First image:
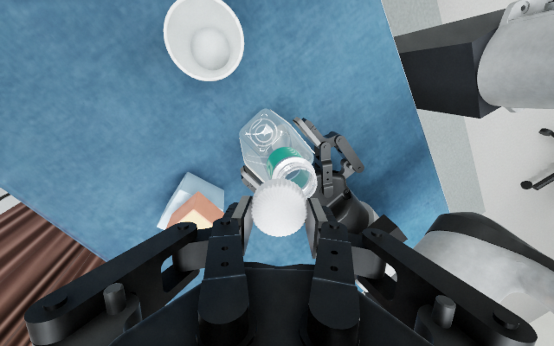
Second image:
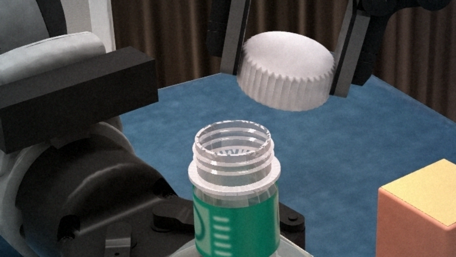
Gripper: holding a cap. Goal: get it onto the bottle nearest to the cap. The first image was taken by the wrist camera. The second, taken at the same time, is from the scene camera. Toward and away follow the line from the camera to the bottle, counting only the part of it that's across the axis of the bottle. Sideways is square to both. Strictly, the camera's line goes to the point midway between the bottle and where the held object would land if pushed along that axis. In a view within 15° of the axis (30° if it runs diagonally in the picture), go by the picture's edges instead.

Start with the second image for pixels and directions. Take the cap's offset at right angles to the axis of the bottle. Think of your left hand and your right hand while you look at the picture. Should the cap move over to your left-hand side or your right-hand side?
It should move over to the left-hand side.
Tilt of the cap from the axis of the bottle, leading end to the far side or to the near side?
far side
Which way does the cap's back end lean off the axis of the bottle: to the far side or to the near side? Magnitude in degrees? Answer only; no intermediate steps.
near side, 7.1°
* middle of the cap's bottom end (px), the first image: x=279, y=203
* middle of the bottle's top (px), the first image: x=298, y=185
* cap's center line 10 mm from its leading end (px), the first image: x=279, y=209
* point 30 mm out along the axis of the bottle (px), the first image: x=311, y=204
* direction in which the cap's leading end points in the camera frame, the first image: [0.02, -0.27, 0.96]
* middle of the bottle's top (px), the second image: x=232, y=137
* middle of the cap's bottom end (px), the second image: x=283, y=84
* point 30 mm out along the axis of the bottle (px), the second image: x=229, y=68
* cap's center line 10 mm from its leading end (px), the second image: x=288, y=62
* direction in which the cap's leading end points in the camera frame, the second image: [-0.16, 0.81, 0.56]
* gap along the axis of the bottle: 22.3 mm
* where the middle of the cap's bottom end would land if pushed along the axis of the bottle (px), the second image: x=283, y=135
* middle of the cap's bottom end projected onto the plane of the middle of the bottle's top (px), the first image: x=273, y=189
